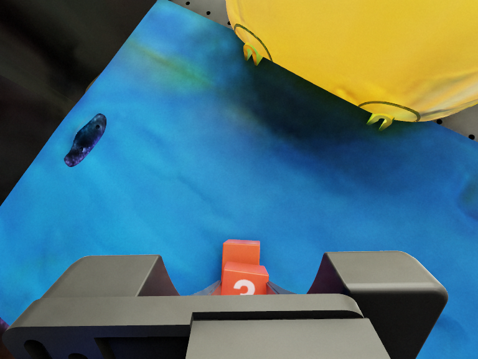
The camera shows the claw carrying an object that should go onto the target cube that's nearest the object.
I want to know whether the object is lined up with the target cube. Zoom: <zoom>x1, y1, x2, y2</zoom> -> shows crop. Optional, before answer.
<zoom>160, 219, 300, 359</zoom>
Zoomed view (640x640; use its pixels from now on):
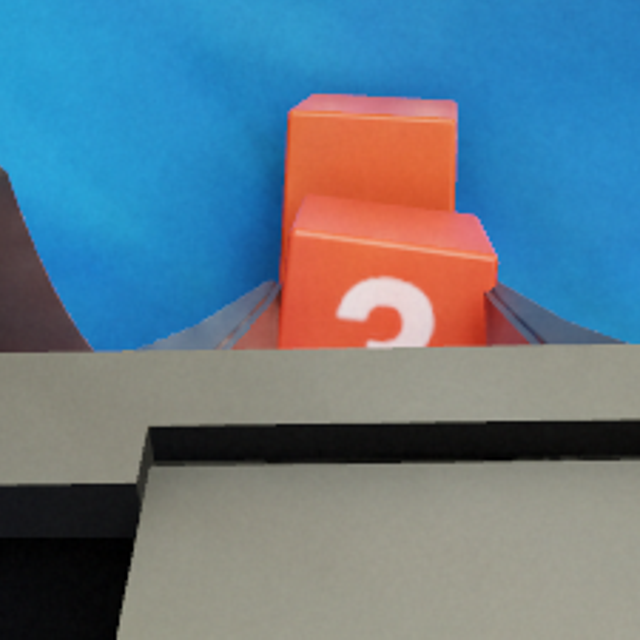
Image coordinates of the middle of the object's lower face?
[381, 296]
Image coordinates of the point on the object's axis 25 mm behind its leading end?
[381, 345]
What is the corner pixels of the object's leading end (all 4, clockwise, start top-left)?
[304, 192], [478, 214], [461, 406], [281, 381]
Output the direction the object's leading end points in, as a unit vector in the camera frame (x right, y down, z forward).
[0.02, 0.20, 0.98]
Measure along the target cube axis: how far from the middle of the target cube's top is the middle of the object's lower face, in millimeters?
Can't tell exactly when looking along the axis: roughly 0 to 9 mm. A look from the side would settle it.
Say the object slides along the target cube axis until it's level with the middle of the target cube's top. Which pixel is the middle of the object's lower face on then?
[382, 293]
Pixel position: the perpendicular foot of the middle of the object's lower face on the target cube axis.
[366, 206]
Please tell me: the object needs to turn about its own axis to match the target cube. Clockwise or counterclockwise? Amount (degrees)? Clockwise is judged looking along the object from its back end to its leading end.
counterclockwise, 4°
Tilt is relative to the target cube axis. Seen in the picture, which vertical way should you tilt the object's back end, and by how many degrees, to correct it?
Down, 2°
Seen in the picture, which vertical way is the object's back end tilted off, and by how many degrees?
Up, 2°
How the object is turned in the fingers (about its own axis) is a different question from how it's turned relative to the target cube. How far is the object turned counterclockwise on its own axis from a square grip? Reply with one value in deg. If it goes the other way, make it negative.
-8
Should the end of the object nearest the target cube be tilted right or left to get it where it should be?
right
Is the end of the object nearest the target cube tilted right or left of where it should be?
left
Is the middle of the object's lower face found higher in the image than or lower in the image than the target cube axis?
lower
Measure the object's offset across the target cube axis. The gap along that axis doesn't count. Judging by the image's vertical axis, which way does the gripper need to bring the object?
Up
